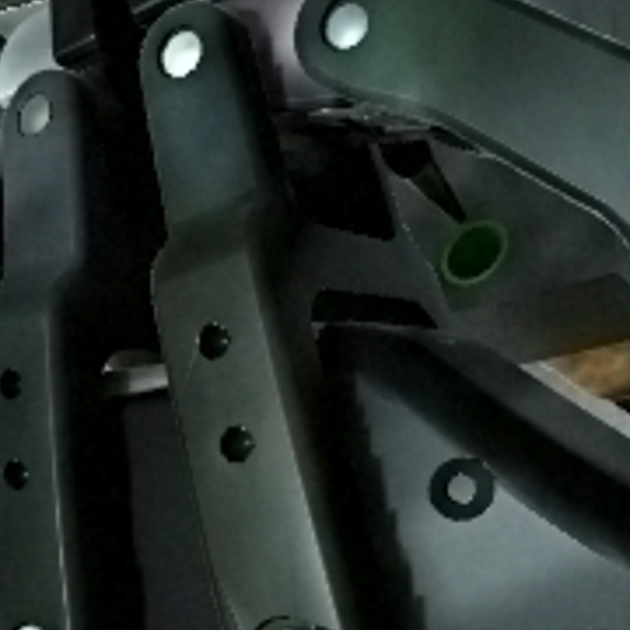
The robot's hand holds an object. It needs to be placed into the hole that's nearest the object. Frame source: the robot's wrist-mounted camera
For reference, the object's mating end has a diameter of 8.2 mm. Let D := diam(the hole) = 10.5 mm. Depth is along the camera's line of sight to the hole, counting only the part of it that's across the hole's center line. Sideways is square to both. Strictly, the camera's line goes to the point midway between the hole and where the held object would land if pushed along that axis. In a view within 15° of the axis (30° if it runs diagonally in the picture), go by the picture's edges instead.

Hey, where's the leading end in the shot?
[463, 221]

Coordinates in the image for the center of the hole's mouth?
[474, 252]

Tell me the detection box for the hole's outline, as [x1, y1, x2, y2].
[447, 225, 502, 279]

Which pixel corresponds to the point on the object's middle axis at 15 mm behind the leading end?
[419, 169]

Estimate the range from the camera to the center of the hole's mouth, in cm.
16.8 cm

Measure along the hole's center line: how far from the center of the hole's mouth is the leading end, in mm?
0.1 mm

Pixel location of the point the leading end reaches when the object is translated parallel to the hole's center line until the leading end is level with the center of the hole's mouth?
[463, 221]

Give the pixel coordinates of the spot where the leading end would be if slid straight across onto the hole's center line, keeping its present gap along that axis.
[474, 252]

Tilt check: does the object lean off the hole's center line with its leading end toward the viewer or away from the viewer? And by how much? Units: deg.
toward, 3.2 deg

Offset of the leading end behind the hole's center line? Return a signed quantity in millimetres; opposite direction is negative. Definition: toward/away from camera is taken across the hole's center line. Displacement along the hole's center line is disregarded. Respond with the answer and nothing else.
7.5

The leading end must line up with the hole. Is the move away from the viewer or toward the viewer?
toward

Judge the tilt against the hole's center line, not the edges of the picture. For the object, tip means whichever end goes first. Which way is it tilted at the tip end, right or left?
left

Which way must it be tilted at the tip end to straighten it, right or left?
right

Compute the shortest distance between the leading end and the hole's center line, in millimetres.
8.0 mm
